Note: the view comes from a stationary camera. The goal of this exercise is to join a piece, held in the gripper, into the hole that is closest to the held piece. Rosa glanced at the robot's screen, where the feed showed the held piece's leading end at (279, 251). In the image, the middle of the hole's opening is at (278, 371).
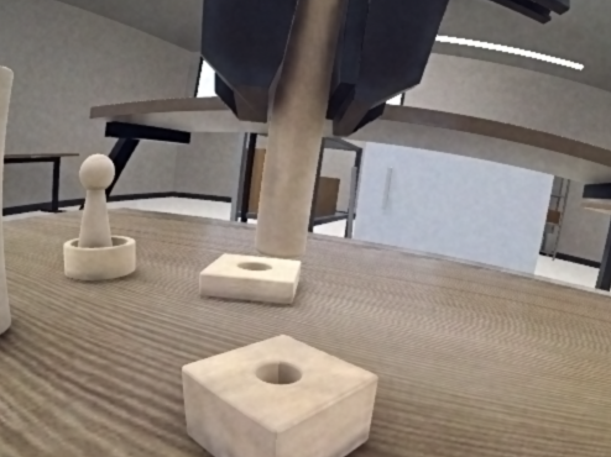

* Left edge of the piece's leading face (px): (254, 249)
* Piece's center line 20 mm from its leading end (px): (294, 137)
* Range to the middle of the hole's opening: 8.2 cm
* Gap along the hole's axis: 25.1 mm
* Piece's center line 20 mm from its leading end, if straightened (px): (292, 137)
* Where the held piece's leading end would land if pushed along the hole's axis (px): (271, 378)
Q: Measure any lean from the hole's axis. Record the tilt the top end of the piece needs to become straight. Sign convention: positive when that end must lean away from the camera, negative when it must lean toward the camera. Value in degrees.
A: 5°
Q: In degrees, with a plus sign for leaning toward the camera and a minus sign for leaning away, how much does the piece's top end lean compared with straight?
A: +5°
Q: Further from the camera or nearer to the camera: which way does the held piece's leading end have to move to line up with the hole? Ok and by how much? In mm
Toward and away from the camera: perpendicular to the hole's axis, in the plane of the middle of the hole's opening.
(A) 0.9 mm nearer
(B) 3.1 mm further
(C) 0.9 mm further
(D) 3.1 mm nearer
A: B
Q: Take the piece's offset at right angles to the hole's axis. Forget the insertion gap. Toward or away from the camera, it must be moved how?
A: Away from the camera
